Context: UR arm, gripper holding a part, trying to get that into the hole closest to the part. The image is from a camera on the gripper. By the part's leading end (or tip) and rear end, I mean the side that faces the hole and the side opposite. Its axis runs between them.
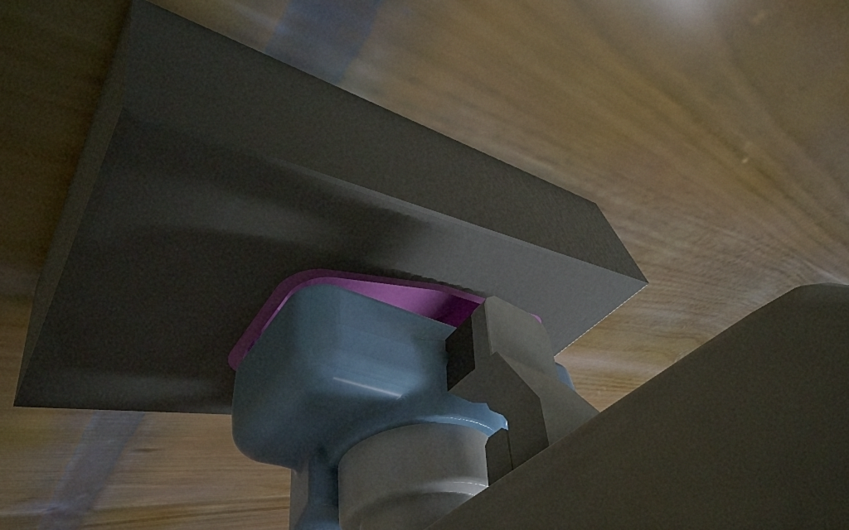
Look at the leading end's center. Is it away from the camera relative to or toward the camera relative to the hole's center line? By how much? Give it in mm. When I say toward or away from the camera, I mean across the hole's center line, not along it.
toward, 12.6 mm
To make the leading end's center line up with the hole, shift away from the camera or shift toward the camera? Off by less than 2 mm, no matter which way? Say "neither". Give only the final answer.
away
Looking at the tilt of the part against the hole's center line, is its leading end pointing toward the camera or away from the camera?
away
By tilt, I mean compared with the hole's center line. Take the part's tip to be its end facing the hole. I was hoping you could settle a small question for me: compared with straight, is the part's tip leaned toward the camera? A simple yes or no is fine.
No
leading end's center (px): [406, 375]
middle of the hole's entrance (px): [394, 348]
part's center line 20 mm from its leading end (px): [415, 444]
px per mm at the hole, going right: 3.3
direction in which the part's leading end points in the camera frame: [-0.13, -0.70, 0.70]
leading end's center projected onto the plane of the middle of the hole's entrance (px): [392, 326]
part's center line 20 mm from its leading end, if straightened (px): [426, 445]
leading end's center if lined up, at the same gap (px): [407, 395]
